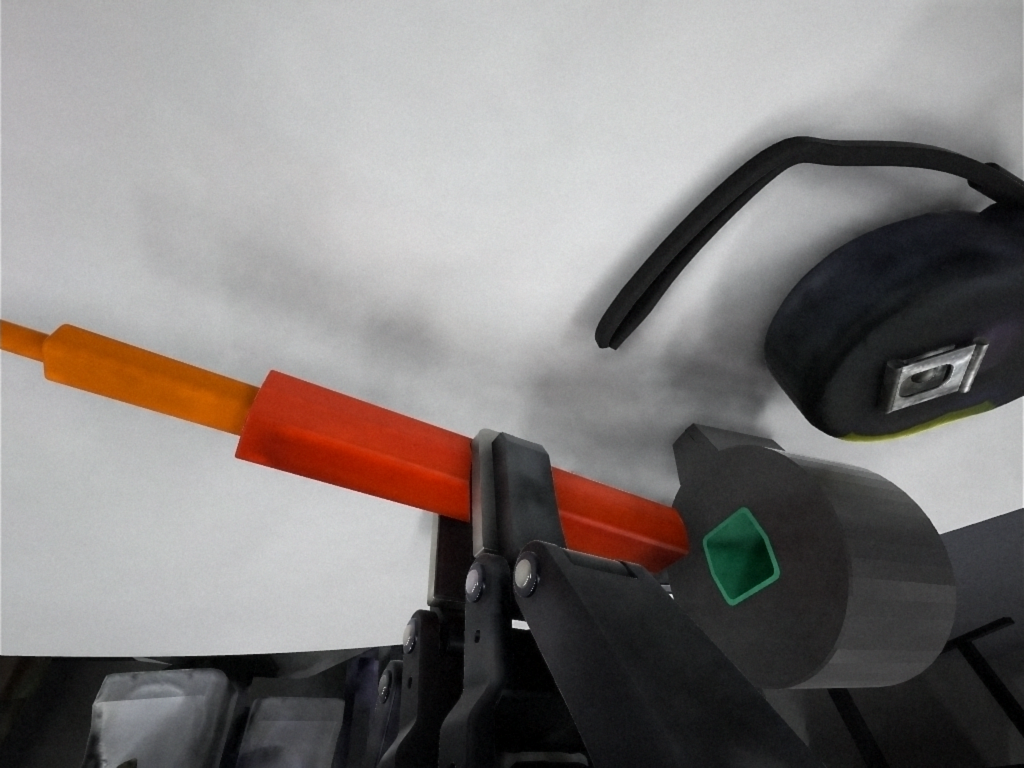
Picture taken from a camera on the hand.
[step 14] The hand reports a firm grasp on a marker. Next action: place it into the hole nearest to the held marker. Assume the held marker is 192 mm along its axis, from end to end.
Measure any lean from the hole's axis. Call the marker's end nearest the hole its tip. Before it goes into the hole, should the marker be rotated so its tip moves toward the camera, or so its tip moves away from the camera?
It should be rotated so its tip moves toward the camera.
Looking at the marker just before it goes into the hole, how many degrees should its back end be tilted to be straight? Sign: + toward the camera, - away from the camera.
-6°
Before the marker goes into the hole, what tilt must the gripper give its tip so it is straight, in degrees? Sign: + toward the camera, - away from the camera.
+6°
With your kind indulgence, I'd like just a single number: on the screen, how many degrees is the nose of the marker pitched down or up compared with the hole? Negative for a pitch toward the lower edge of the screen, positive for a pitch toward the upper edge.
-8°
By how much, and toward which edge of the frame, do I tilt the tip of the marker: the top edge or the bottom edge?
8° toward the top edge
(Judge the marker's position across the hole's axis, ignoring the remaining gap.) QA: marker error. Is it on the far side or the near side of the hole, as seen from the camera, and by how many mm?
Far side, 14 mm
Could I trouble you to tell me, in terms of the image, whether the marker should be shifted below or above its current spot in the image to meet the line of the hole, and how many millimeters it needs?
Below, 2 mm
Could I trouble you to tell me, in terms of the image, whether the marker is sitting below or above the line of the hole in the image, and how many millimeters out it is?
Above, 2 mm
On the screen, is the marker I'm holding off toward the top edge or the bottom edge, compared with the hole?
top
